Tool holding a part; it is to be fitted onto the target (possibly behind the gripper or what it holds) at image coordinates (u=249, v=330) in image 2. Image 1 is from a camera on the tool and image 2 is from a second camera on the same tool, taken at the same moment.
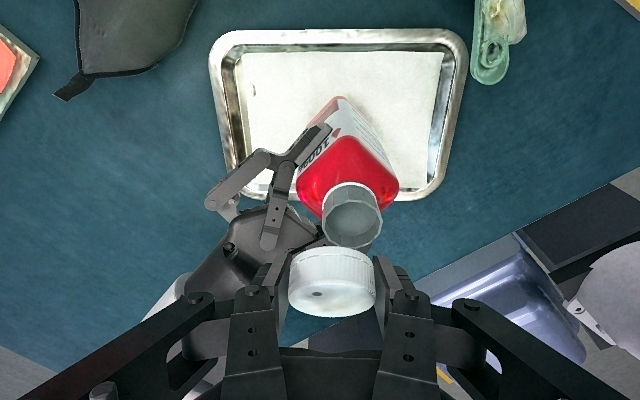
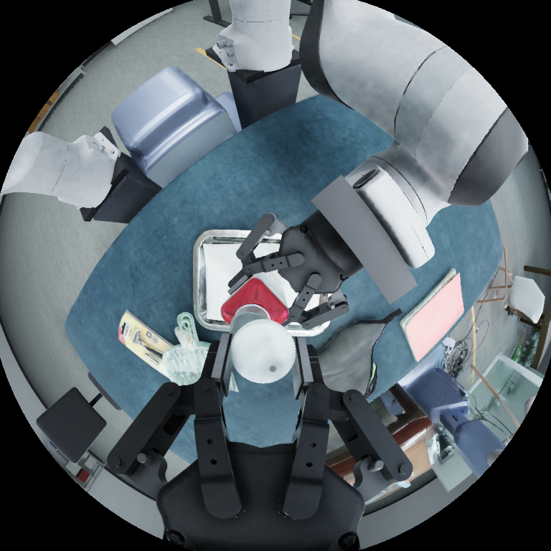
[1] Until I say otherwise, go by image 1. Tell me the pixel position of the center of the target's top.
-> (352, 225)
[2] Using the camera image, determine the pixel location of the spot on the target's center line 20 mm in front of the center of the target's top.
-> (354, 247)
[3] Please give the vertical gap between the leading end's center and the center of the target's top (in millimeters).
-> 32.4 mm
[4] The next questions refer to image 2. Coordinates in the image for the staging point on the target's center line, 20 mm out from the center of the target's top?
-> (247, 341)
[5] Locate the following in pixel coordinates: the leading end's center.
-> (263, 348)
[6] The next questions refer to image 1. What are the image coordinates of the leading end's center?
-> (331, 267)
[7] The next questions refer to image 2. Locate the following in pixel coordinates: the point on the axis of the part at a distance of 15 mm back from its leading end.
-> (262, 352)
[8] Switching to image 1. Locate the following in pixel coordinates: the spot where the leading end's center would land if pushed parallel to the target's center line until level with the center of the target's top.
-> (330, 228)
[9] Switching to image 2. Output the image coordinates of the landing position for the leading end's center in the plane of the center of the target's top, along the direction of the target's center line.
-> (264, 329)
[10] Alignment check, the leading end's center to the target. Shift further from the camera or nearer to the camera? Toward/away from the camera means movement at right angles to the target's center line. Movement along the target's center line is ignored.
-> further
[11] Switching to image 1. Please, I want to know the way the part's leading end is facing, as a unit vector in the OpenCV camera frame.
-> [0.02, -0.76, 0.65]
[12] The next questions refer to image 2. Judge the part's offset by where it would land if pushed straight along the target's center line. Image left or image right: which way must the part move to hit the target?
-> Image left
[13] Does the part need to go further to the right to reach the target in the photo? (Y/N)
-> N
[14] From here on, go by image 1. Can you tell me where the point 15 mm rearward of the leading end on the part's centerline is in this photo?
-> (331, 296)
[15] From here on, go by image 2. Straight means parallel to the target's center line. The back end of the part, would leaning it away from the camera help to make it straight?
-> Yes
